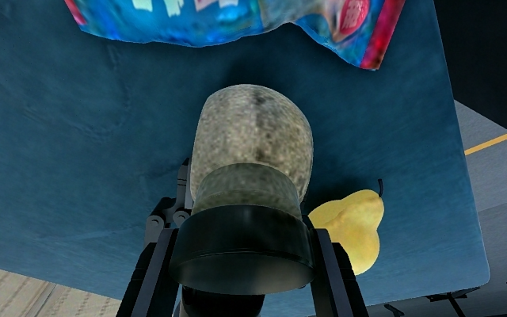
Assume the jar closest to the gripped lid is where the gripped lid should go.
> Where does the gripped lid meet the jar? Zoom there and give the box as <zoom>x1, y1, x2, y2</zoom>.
<zoom>130, 87, 360, 317</zoom>
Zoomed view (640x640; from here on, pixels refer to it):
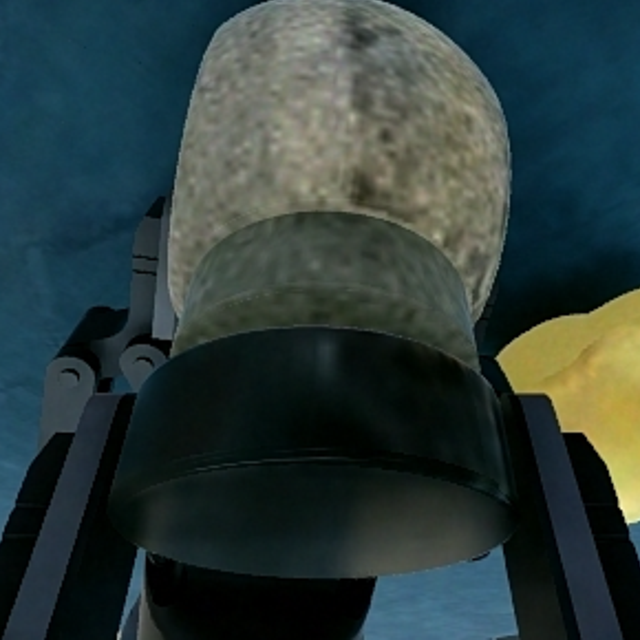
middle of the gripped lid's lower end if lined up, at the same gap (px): (322, 413)
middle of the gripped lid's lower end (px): (319, 418)
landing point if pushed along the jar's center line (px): (320, 392)
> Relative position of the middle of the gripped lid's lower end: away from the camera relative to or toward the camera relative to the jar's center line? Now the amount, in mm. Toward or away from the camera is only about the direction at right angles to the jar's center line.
away, 1.6 mm
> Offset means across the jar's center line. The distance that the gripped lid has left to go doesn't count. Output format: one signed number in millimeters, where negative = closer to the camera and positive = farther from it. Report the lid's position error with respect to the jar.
1.6
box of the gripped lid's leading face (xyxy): [138, 322, 498, 479]
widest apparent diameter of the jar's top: 314 px
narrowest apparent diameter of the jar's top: 172 px
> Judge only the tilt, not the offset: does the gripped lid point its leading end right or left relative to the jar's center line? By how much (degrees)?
left, 1°
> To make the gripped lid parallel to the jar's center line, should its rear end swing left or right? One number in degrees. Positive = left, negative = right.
1
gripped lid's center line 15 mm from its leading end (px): (316, 515)
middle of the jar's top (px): (324, 388)
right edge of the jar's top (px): (479, 394)
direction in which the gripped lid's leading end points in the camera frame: [0.00, -0.71, 0.71]
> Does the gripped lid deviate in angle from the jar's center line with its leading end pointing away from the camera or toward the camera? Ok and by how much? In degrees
toward, 5°
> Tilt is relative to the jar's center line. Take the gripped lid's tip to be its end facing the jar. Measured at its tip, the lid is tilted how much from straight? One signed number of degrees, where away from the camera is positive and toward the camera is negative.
-5°
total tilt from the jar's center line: 5°
